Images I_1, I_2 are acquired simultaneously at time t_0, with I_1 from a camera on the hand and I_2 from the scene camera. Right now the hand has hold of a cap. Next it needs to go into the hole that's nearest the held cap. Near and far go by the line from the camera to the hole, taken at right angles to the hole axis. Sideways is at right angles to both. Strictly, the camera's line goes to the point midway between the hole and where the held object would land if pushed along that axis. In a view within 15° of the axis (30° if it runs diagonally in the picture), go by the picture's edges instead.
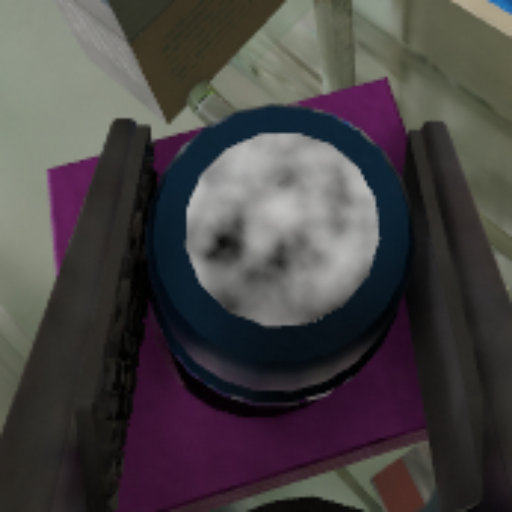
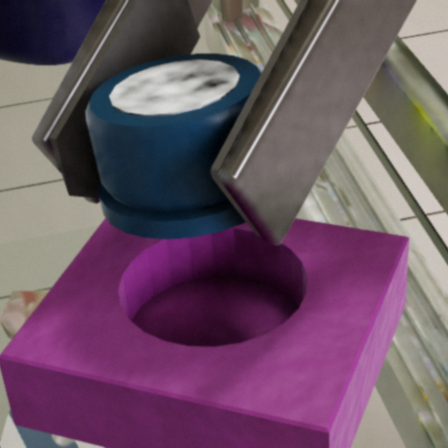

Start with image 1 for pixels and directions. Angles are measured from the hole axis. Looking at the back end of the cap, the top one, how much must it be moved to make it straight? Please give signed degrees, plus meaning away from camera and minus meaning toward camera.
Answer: +4°
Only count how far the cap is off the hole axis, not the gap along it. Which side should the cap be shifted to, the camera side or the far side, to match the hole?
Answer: The far side, 4 mm.
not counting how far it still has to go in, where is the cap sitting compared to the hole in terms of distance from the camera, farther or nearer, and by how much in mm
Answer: nearer, 4 mm
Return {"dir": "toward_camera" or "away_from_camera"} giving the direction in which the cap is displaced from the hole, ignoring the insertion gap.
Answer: {"dir": "toward_camera"}
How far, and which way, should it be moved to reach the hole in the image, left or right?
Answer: 4 mm left
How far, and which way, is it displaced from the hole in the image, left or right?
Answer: 4 mm right
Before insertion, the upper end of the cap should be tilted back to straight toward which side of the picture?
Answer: Left
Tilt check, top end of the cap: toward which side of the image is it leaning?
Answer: Right
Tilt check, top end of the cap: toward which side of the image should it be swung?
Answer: Left
